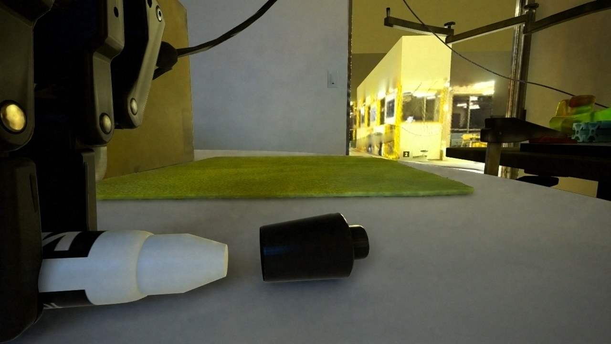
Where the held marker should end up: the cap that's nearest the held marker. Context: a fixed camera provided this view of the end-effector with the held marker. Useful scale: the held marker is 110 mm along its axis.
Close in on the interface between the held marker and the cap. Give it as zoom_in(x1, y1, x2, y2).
zoom_in(20, 34, 330, 344)
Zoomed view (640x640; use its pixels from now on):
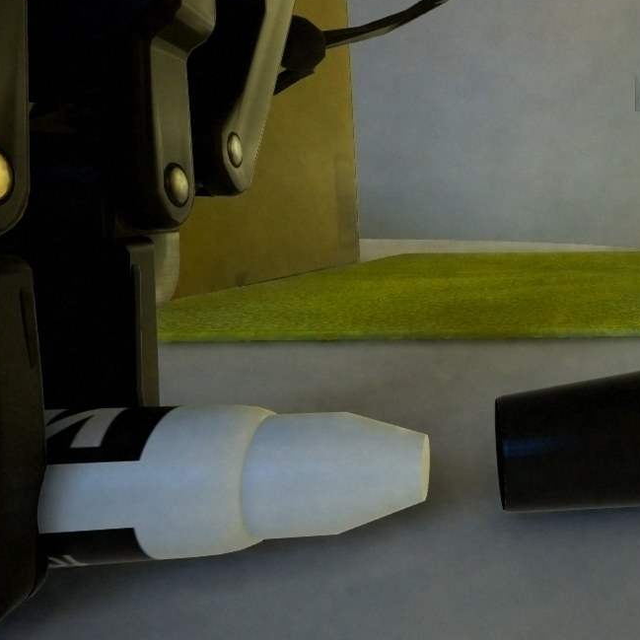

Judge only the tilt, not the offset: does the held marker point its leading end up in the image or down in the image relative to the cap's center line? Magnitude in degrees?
down, 4°

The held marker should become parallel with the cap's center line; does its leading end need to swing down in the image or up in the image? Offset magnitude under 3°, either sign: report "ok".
up

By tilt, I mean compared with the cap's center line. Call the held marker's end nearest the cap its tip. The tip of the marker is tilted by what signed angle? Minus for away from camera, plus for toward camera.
+4°

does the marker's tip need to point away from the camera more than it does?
yes
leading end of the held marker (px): (425, 467)
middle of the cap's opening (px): (501, 453)
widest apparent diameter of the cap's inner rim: 112 px
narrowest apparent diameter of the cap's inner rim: 7 px
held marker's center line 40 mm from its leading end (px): (70, 484)
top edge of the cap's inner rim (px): (498, 398)
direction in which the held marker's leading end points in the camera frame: [0.99, 0.00, 0.15]
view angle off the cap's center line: 86°
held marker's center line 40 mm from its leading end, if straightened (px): (49, 512)
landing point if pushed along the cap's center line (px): (503, 457)
